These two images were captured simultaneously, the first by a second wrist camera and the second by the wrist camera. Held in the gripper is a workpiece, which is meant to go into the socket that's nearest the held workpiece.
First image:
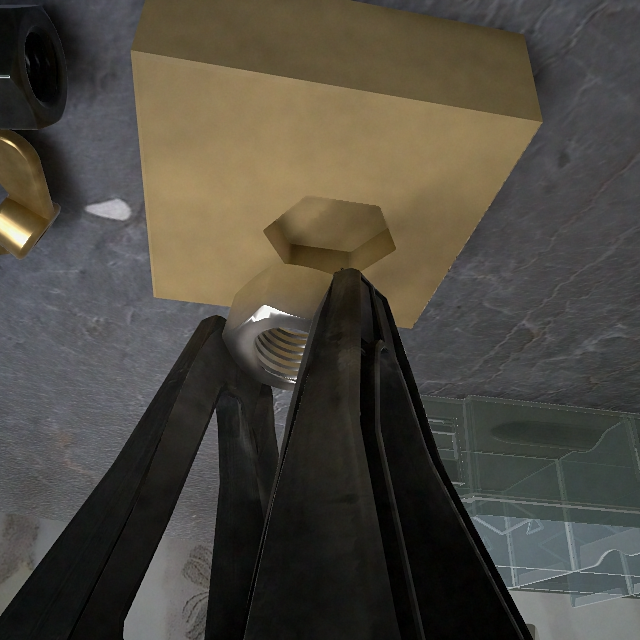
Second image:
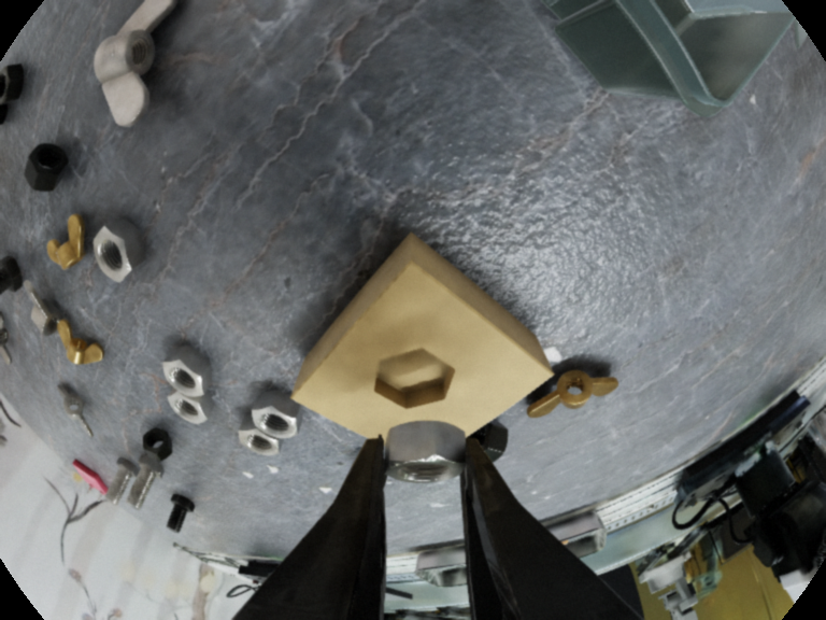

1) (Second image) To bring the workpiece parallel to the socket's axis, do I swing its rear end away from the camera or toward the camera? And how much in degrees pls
toward, 12 degrees

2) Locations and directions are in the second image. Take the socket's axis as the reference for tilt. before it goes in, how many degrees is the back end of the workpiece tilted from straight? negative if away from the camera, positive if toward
-12°

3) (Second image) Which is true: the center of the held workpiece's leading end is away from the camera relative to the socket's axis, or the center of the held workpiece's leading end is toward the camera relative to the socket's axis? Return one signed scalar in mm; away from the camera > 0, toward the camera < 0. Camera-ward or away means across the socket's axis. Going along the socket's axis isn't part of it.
5.7
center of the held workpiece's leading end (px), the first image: (301, 306)
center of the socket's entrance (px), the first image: (330, 240)
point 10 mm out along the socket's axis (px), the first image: (329, 277)
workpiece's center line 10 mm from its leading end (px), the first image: (292, 345)
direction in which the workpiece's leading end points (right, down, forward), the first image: [0.15, -0.75, 0.64]
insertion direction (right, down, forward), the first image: [0.03, -0.86, 0.51]
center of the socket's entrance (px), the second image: (413, 381)
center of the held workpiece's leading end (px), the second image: (423, 435)
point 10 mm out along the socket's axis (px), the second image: (413, 402)
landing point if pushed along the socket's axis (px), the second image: (422, 392)
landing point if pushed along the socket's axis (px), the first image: (305, 230)

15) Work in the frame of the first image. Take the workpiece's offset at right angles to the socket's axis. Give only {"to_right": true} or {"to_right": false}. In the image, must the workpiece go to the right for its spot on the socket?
{"to_right": true}

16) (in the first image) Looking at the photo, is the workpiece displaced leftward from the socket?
Yes
